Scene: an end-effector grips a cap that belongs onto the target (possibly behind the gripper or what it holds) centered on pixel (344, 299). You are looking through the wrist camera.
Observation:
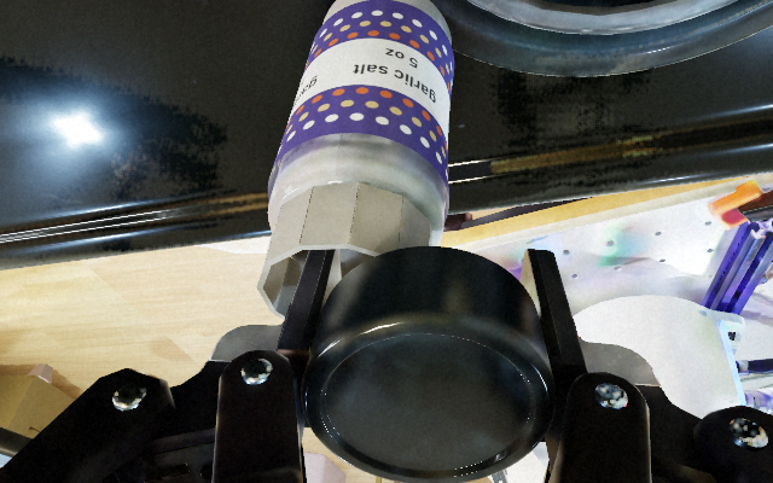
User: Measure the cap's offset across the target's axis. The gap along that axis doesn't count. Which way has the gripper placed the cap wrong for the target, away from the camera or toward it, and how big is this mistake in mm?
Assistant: Toward the camera, 4.0 mm.
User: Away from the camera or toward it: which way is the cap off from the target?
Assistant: toward
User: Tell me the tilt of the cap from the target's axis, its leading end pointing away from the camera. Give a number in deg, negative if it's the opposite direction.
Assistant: 18
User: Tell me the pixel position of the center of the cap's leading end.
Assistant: (430, 332)
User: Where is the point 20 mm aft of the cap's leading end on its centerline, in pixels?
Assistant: (428, 408)
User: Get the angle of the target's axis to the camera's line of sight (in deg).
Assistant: 57 degrees
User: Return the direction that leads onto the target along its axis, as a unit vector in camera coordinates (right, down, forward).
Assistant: [0.09, -0.77, 0.63]
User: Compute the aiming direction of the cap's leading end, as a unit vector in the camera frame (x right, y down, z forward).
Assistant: [0.09, -0.54, 0.84]
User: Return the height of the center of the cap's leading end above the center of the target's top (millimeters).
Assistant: 8.6 mm
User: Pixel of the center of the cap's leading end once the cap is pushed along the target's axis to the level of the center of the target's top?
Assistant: (431, 298)
